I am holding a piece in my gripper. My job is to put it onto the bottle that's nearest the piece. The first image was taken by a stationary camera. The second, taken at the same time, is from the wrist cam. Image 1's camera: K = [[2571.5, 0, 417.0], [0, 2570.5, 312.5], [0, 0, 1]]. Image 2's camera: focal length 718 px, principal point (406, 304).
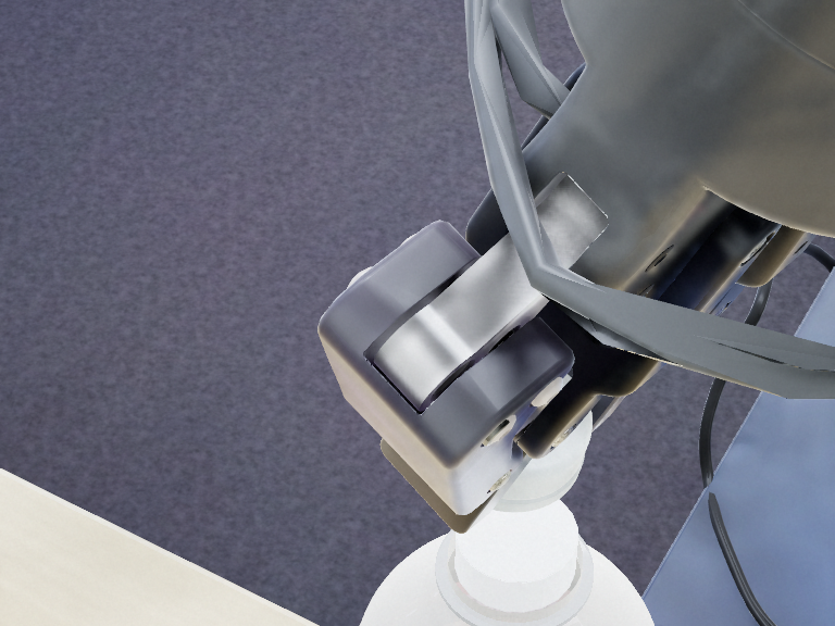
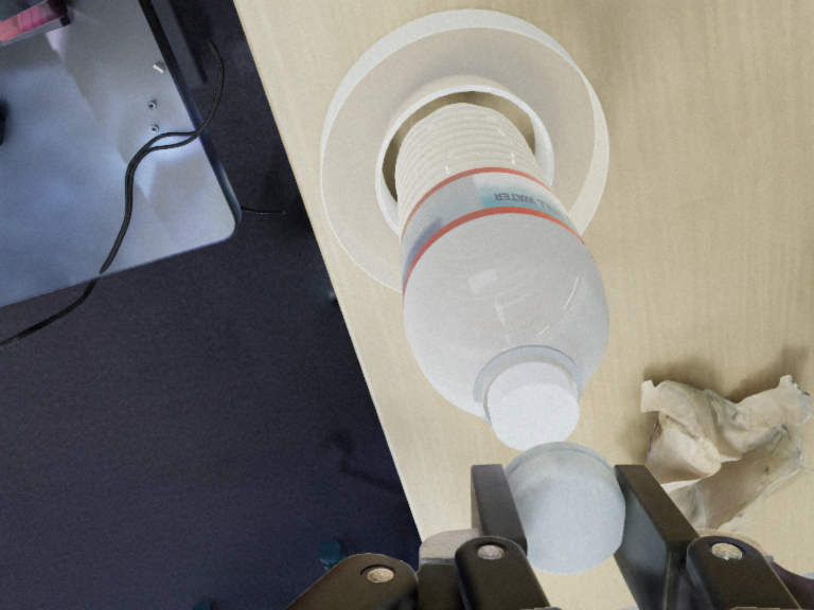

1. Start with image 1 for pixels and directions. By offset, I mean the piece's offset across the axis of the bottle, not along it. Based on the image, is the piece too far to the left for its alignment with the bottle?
Yes
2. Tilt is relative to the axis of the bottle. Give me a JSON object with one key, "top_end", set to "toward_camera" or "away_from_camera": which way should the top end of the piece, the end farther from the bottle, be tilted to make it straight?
{"top_end": "away_from_camera"}
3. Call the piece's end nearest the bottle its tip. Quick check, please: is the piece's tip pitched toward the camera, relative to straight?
No
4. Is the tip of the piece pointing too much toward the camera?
No
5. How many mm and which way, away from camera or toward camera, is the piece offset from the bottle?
2 mm away from the camera.
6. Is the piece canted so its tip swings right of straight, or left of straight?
Left
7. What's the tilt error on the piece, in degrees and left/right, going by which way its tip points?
11° left
